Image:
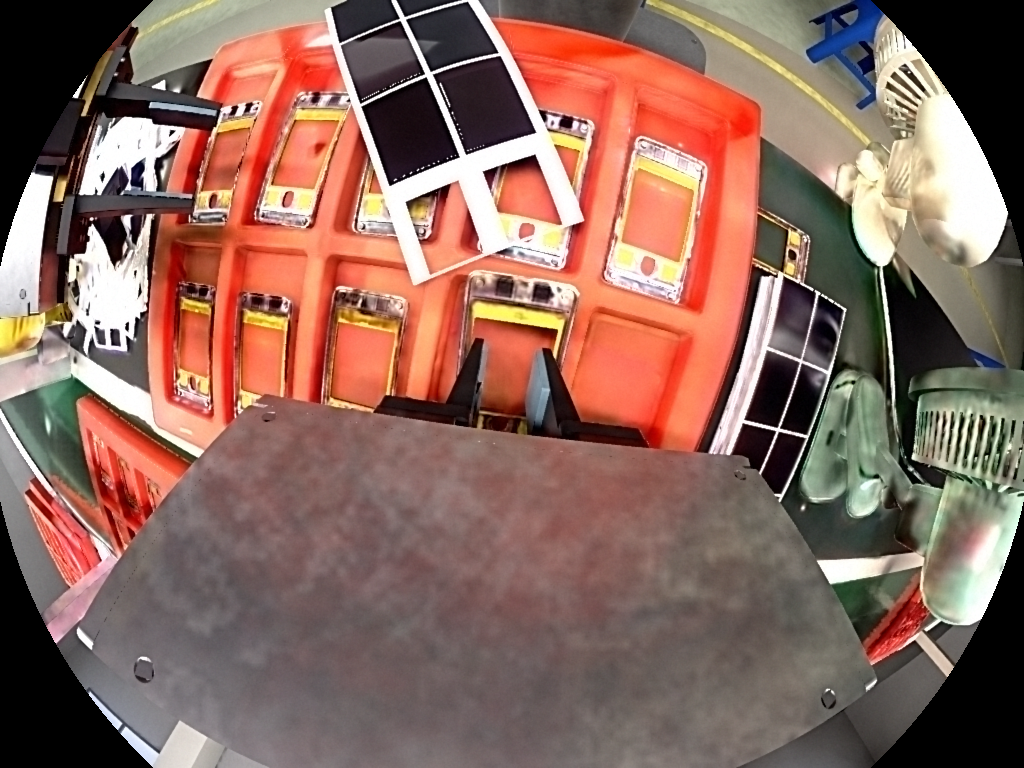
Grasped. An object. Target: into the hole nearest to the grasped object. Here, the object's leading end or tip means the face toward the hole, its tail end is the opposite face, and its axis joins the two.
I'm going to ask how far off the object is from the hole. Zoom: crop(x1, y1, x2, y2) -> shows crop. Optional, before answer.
crop(240, 30, 770, 560)
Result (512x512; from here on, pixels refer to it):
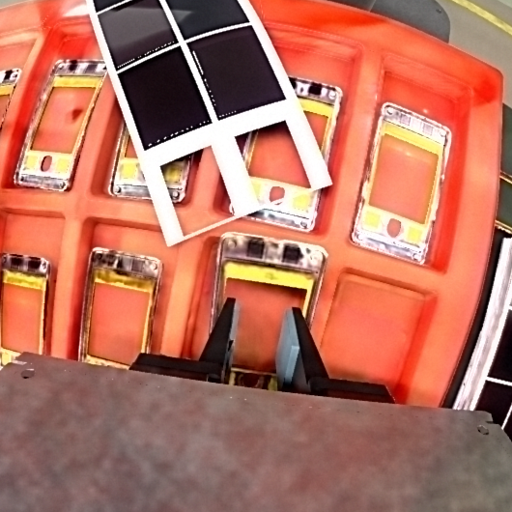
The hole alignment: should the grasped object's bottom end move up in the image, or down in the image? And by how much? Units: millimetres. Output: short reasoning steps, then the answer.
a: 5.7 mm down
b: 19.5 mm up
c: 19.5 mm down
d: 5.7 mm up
Leading end at (259, 330), hole at (237, 357)
Gap along the axis ≈ 18.5 mm
Pushed straight in, it lands at (259, 323)
Its miss has a component of 33.9 px up in the image
Scale that way ≈ 1.74 px/mm
Offset = 33.9 / 1.74 = 19.5 mm
Final answer: c
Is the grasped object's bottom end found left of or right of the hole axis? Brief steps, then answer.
Leading end at (259, 330), hole at (237, 357)
Gap along the axis ≈ 18.5 mm
Pushed straight in, it lands at (259, 323)
Its miss has a component of 22.3 px right
Scale that way ≈ 1.79 px/mm
Offset = 22.3 / 1.79 = 12.5 mm
Final answer: Right
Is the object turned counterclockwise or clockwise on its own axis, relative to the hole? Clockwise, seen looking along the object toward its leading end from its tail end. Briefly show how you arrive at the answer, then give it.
Across its leading end, its midline runs from (210, 323) to (306, 337)
Matched to the hole, that would run from (210, 321) to (306, 339)
So it's rolled about 3° counterclockwise
Final answer: Counterclockwise
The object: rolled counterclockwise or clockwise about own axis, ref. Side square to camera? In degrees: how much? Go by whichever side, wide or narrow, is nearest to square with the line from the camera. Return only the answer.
Clockwise, 8°
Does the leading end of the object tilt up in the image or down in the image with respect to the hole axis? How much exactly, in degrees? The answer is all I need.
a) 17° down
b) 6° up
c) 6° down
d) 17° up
d
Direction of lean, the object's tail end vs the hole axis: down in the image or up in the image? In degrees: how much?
Down, 17°
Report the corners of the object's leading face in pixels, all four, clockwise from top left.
(221, 229), (328, 247), (288, 407), (204, 396)
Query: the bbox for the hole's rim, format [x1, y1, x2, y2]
[169, 234, 319, 461]
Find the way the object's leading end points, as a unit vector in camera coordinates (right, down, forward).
[0.00, -0.51, 0.86]
